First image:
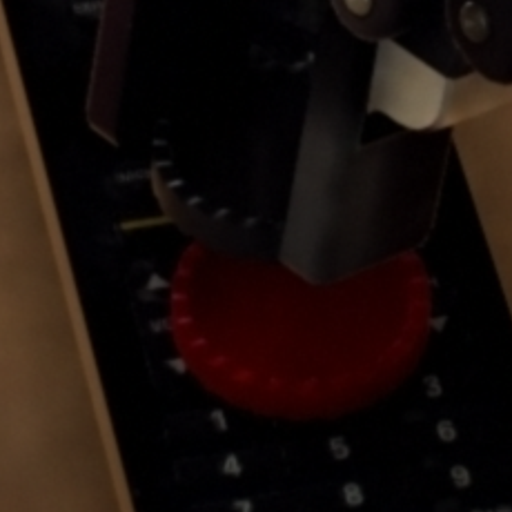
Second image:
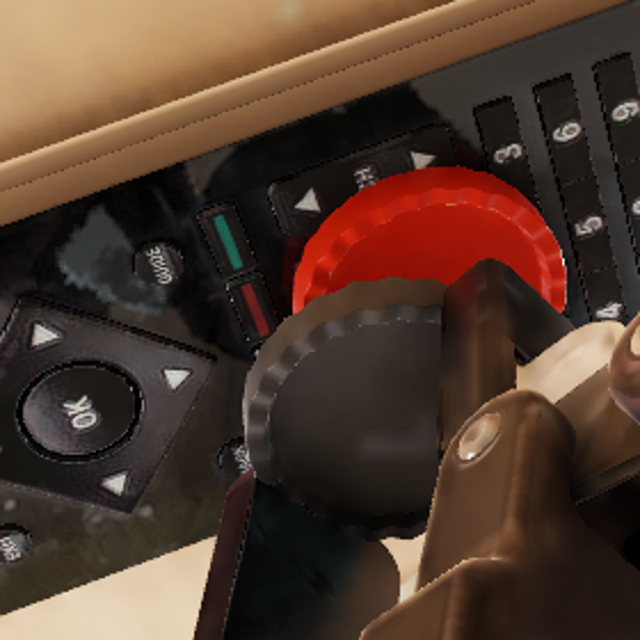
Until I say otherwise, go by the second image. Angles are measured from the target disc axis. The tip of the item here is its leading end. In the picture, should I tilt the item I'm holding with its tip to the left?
Yes

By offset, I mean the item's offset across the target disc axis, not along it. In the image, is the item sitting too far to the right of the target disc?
No

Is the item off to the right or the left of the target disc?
It's off to the left.

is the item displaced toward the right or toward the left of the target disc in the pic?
toward the left
